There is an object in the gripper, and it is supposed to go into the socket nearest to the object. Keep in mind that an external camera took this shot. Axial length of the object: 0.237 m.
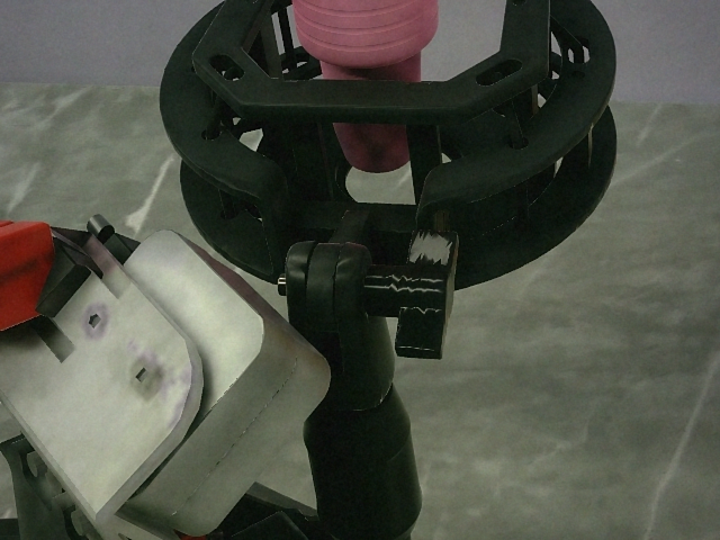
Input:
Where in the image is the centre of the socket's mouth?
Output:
(397, 164)
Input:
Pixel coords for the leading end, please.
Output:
(379, 154)
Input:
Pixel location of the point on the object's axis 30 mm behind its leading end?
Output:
(369, 49)
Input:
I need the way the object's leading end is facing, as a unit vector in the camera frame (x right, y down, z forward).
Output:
[0.08, 0.74, 0.66]
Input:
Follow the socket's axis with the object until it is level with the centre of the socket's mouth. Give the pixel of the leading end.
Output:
(383, 182)
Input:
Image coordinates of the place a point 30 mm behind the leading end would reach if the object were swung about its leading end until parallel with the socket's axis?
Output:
(366, 50)
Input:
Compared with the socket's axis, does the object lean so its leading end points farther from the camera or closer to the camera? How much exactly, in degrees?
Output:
Closer, 1°
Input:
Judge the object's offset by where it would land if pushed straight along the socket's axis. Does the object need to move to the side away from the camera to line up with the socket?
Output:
Yes
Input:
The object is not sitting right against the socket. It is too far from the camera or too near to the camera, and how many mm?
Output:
Too near to the camera, by 6.1 mm.
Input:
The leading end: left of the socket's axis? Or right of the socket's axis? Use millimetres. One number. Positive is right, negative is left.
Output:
-4.0
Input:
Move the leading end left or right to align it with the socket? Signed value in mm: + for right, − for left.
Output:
4.0
